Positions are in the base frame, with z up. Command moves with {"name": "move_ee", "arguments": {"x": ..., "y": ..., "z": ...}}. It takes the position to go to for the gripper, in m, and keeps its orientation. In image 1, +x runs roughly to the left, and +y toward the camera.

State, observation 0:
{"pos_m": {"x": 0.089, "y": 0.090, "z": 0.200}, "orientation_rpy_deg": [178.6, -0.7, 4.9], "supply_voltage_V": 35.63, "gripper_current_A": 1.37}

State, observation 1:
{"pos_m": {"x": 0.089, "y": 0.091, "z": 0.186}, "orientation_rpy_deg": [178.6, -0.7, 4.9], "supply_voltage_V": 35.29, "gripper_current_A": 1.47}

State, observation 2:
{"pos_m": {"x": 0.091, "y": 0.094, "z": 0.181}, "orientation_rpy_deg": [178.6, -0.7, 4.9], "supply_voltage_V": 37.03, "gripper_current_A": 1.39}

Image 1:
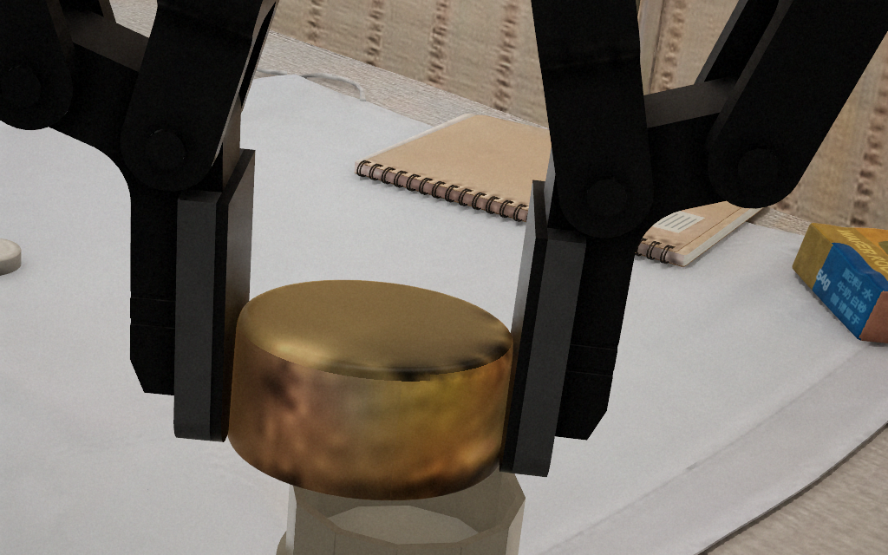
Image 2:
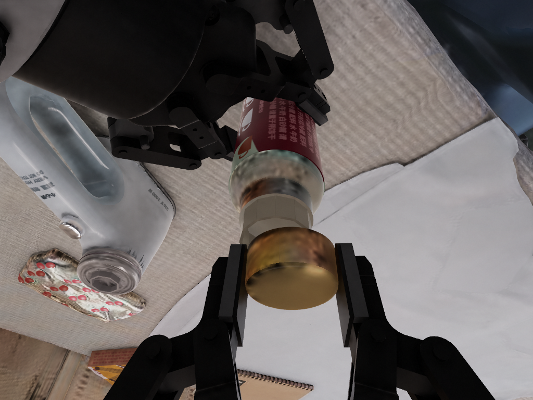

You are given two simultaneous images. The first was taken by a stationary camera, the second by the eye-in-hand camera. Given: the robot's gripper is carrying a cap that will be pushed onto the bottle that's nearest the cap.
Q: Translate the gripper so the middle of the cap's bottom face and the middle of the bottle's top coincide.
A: {"name": "move_ee", "arguments": {"x": 0.084, "y": 0.095, "z": 0.175}}
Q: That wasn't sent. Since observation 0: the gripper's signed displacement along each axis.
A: {"x": 0.002, "y": 0.004, "z": -0.019}
